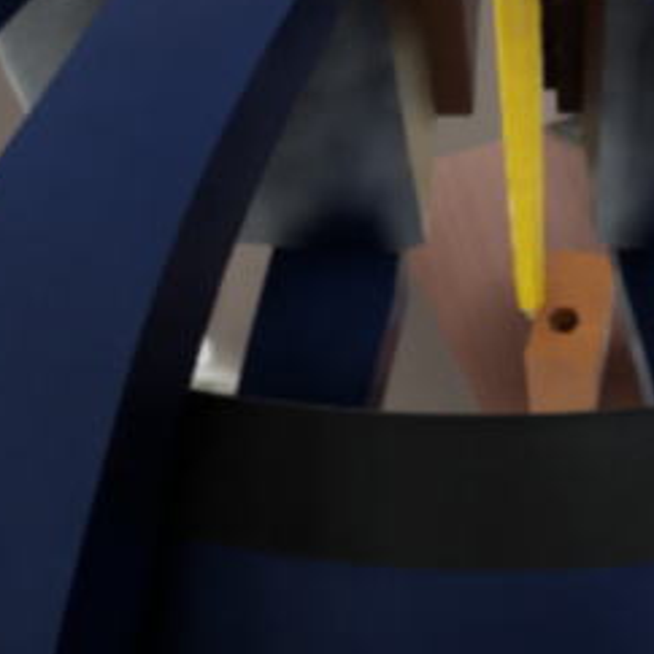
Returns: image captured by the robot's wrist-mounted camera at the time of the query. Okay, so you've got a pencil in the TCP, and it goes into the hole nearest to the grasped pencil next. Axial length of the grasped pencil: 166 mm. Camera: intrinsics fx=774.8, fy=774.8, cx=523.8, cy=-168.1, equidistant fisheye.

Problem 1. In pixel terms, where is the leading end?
[531, 317]

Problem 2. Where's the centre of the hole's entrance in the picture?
[563, 320]

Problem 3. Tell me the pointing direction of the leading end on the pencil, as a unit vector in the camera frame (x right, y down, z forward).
[0.03, 0.86, 0.51]

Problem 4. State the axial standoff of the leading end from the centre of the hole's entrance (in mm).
2.1 mm

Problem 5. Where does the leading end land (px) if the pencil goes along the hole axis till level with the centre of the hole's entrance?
[531, 320]

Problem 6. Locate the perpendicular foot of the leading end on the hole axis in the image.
[563, 316]

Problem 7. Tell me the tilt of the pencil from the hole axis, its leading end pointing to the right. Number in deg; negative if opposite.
-1

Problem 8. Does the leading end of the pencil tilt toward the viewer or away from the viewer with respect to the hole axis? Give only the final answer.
away

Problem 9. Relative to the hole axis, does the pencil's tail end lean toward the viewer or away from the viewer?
toward
